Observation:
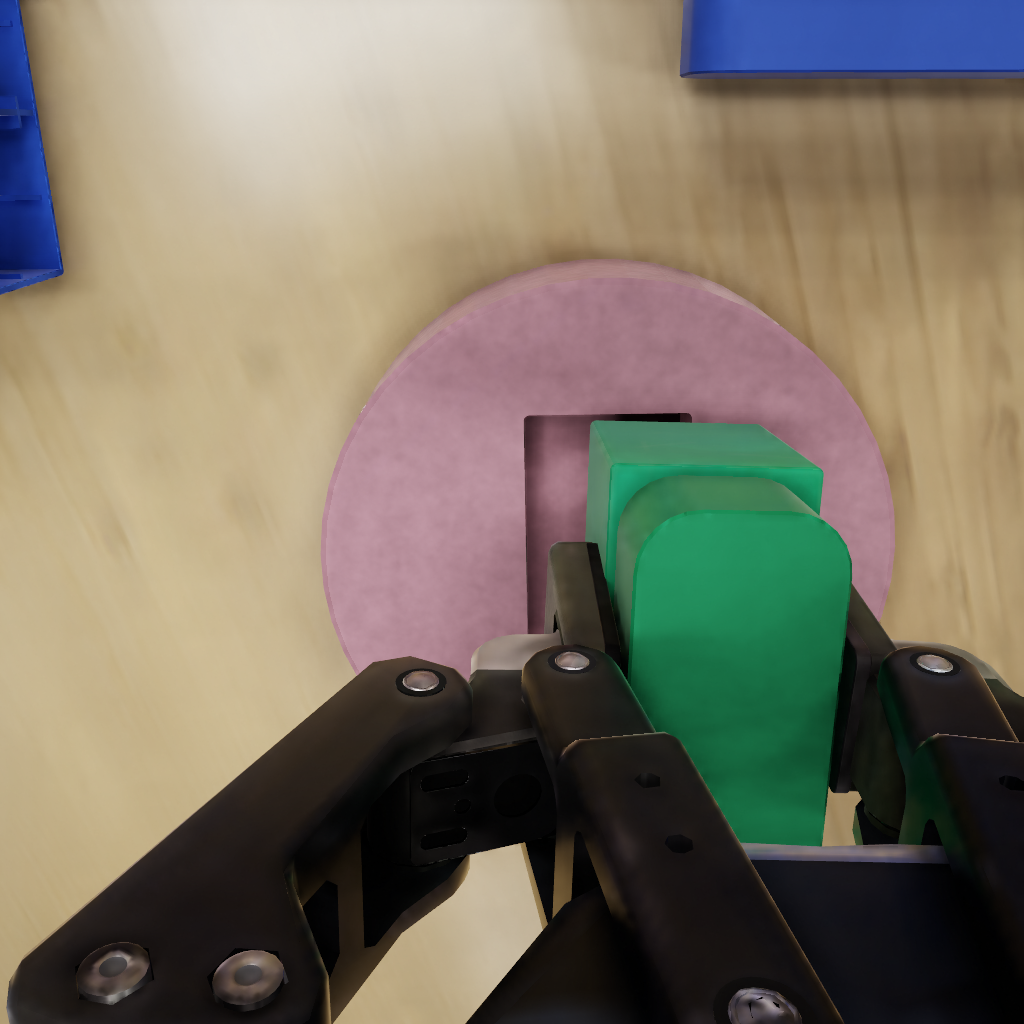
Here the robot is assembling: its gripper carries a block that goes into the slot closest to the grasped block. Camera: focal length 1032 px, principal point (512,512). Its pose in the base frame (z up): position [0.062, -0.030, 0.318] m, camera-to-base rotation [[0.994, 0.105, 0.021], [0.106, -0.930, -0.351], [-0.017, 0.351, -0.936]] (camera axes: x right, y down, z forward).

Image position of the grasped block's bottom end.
(666,588)
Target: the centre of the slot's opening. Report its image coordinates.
(605,568)
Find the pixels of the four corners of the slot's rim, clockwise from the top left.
(523,415), (692,412), (680,706), (528,708)
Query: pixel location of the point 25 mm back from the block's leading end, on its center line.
(688,637)
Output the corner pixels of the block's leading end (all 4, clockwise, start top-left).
(590,420), (763,424), (735,742), (576,739)
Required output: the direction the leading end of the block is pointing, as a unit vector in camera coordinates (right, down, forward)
[0.00, -0.25, 0.97]
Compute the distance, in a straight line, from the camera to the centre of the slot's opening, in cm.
20.7 cm
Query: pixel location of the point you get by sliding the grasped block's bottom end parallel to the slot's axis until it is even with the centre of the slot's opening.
(658,561)
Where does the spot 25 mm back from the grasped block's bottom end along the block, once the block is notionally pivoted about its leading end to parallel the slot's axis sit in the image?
(684,651)
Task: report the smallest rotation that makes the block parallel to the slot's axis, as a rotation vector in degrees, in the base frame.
[6, -1, 0]
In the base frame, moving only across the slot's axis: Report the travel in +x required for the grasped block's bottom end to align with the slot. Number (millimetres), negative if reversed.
-10.1
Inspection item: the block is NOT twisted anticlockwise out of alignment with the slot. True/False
True
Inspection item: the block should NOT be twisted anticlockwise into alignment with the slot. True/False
False
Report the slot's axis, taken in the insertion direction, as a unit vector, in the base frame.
[0.00, 0.00, -1.00]
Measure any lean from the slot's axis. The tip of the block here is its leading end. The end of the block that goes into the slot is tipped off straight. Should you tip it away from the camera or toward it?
toward
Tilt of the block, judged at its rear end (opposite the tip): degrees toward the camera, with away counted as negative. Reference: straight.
6°
